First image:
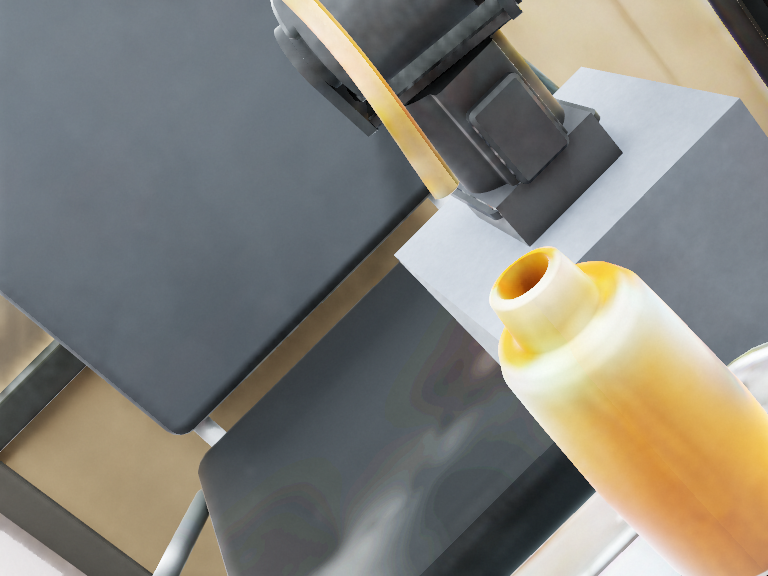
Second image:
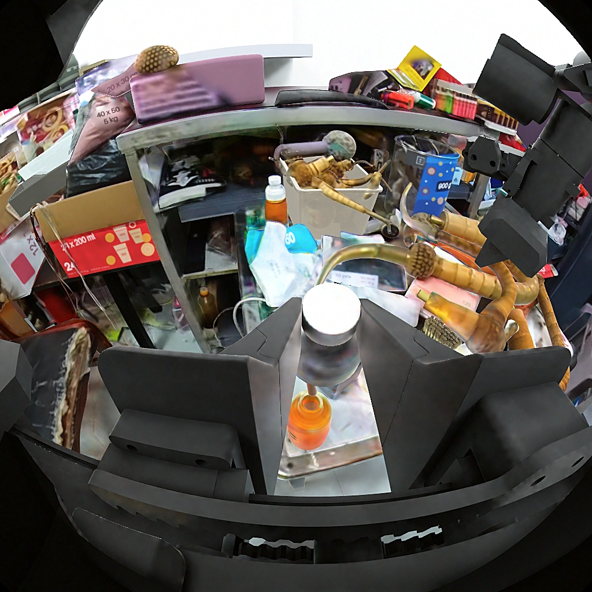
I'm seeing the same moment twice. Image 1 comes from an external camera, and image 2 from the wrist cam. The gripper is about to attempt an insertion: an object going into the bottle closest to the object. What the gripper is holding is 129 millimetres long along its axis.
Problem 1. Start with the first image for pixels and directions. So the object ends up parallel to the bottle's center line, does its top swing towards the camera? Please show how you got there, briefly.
If it were straight, the object would be seen about 67° from end-on
It's seen about 76° from end-on
Its top leans 76 - 67 = 9° away from the camera, so its leading end points towards the camera
Answer: yes
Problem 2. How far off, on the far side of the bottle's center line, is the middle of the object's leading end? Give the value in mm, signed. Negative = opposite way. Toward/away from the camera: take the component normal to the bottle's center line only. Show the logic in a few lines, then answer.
The first image: leading end at (449, 192), bottle at (522, 276)
The second image: leading end at (312, 392), bottle at (311, 402)
Let g be the gap along the axis, d the offset away from the first image's camera, and s the offset to the right in the first image
s ≈ 0.5 mm
In the first image it looks 25.2 mm out along the axis: 0.88 g + 0.48 d = 25.2
In the second image it looks 7.6 mm out along the axis: 0.37 g - 0.9 d - 0.22 s = 7.6
Solving: g = 27.2 mm, d = 2.6 mm
Answer: 2.6
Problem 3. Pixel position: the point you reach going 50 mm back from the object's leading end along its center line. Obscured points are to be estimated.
(301, 21)
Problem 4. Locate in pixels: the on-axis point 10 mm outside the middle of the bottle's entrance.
(497, 248)
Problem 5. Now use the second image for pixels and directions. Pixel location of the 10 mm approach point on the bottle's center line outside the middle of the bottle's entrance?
(311, 397)
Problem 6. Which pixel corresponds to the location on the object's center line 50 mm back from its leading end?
(316, 372)
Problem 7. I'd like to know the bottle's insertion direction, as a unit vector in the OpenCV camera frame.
[0.00, 0.68, 0.73]
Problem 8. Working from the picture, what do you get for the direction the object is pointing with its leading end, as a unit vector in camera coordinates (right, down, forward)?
[0.01, 0.56, 0.83]
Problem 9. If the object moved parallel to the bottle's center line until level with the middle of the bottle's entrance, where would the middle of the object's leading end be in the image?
(310, 404)
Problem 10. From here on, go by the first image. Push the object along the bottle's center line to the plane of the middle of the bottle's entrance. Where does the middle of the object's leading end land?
(520, 271)
